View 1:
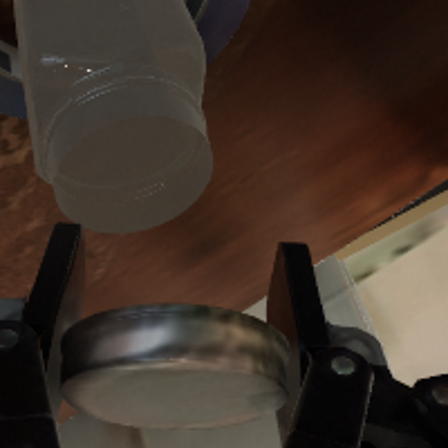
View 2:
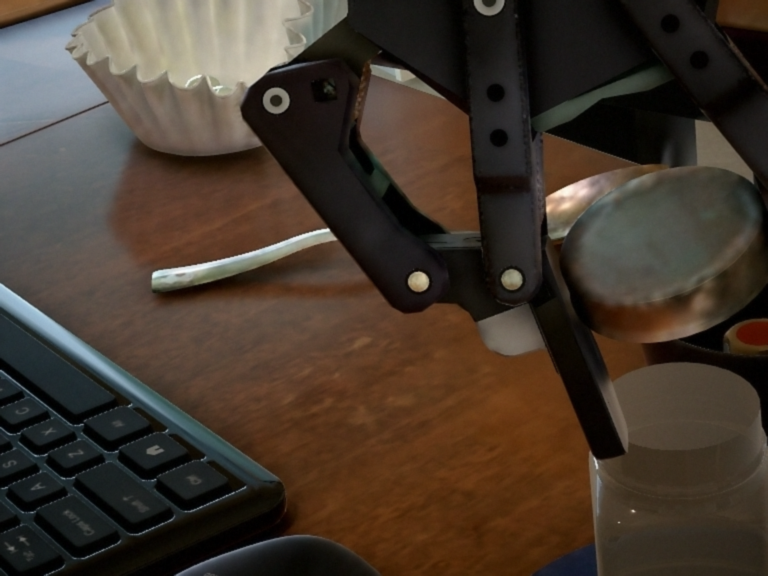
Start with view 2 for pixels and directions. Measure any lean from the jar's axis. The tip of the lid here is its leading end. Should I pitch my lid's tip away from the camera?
No.

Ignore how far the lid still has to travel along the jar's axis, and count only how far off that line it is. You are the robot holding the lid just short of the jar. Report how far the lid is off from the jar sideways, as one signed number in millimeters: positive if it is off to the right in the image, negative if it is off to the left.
+1 mm

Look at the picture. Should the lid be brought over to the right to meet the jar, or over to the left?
left

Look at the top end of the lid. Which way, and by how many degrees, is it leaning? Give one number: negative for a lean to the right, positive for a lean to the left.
+14°

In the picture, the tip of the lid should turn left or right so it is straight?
left

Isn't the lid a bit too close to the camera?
Yes
